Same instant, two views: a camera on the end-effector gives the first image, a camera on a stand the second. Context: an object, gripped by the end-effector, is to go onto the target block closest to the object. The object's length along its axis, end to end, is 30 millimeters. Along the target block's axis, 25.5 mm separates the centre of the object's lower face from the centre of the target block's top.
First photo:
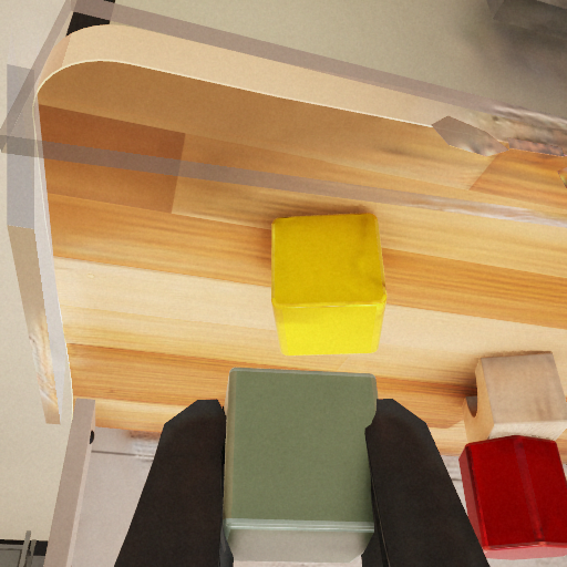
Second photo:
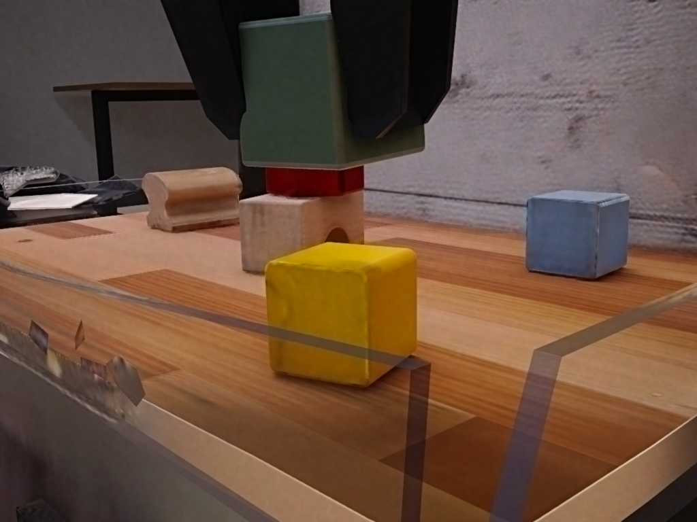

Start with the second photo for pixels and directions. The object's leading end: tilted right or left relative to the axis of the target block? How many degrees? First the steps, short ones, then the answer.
Leading end at (334, 160)
30 mm back along its center line: (325, 18)
If it were straight, that would be at (331, 19)
The difference has a component of 5.8 px left
At about 4.71 px/mm, that's 5.8 / 4.71 = 1.2 mm
Its tail end leans asin(1.2 / 30) = 2° that way, so its leading end points right
So: 2° right
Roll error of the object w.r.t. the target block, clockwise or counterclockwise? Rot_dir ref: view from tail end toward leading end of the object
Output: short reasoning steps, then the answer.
Across its leading end, its midline runs from (287, 157) to (387, 163)
Matched to the target block, that would run from (278, 159) to (395, 160)
So it's rolled about 12° clockwise
So: Clockwise
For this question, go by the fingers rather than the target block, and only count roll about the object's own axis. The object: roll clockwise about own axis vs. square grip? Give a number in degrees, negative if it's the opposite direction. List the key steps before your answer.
Across its leading end, its midline runs from (287, 157) to (387, 163)
Square in the fingers, that would run from (281, 159) to (393, 161)
So it's rolled about 9° clockwise
So: 9
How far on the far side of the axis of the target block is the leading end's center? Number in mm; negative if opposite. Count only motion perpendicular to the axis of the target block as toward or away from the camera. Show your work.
The second photo: leading end at (334, 160), target block at (342, 254)
The first photo: leading end at (292, 398), target block at (329, 332)
Let g be the gap along the axis, d the offset away from the second photo's camera, and s the offset to the right in the second photo
s ≈ -1.3 mm
In the second photo it looks 20.8 mm out along the axis: 0.98 g + 0.19 d = 20.8
In the first photo it looks -8.7 mm across the axis (right is positive): 0.46 d - 0.89 s = -8.7
Solving: g = 25.4 mm, d = -21.4 mm
So: -21.4
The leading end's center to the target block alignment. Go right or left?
Right
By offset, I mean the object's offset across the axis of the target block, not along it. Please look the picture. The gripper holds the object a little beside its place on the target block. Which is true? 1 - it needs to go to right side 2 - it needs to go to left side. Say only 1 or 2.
1
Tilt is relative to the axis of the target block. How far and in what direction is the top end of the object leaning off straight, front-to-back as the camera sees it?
3° toward the camera
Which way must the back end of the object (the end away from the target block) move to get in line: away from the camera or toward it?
Away from the camera
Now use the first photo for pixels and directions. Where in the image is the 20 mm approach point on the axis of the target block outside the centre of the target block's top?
(333, 404)
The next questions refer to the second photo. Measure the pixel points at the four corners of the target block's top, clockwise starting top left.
(263, 260), (323, 240), (416, 247), (365, 270)
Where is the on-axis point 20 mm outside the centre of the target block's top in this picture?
(340, 175)
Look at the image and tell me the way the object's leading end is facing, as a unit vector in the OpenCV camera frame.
[0.06, 0.96, 0.26]
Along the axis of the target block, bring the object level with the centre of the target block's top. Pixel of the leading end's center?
(337, 272)
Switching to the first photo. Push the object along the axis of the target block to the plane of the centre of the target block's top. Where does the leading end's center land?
(291, 297)
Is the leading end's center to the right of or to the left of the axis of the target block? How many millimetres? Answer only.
9.4 mm left
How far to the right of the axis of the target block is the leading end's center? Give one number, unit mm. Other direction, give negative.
-9.4
